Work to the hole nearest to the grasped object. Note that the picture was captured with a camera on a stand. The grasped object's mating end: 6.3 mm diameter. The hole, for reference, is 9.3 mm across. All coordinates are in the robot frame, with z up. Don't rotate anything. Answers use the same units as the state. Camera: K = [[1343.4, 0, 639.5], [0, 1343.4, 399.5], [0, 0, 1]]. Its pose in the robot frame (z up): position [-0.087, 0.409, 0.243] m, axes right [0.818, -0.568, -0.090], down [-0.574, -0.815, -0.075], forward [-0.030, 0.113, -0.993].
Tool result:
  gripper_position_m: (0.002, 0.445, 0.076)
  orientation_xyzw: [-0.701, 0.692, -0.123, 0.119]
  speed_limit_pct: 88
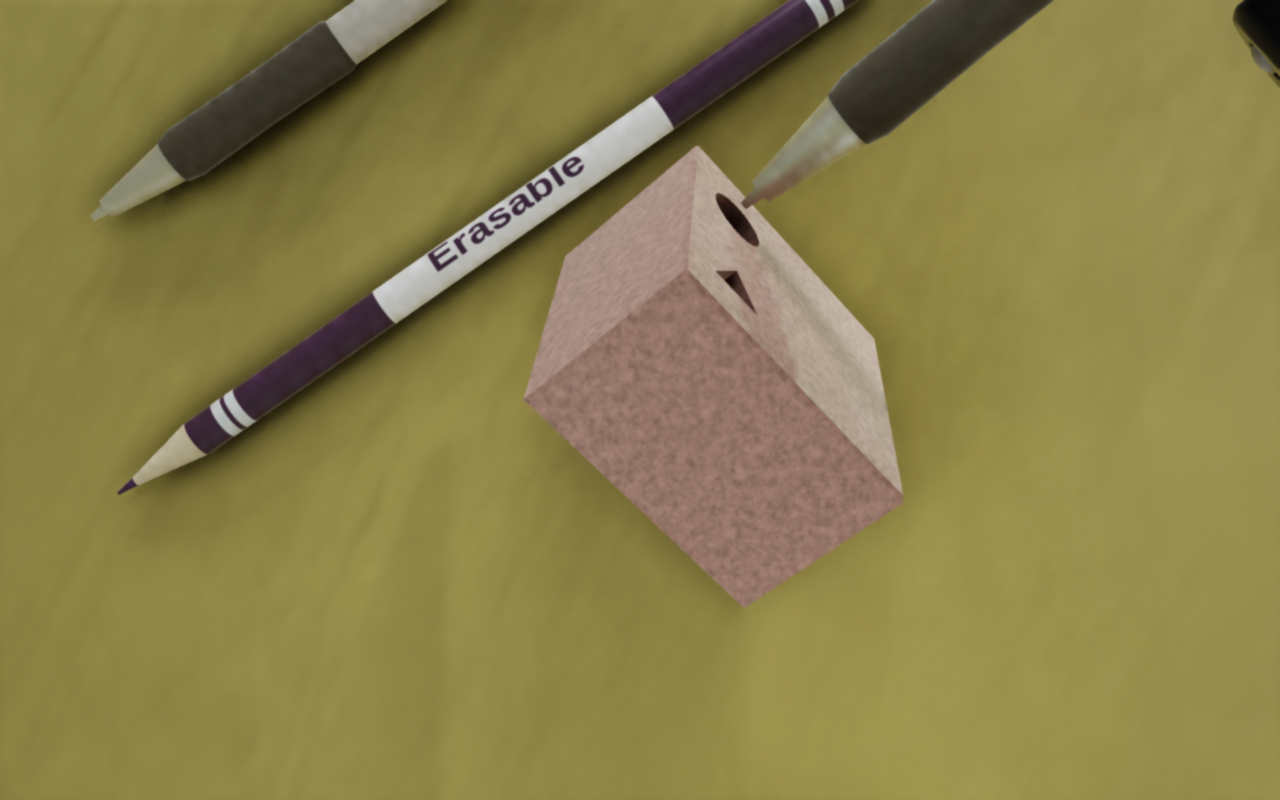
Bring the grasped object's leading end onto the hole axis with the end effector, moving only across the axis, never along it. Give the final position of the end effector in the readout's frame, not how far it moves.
(0.002, 0.444, 0.077)

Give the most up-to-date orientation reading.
[-0.701, 0.692, -0.123, 0.119]

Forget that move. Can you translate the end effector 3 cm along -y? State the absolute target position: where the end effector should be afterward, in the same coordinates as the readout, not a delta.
(0.002, 0.415, 0.076)
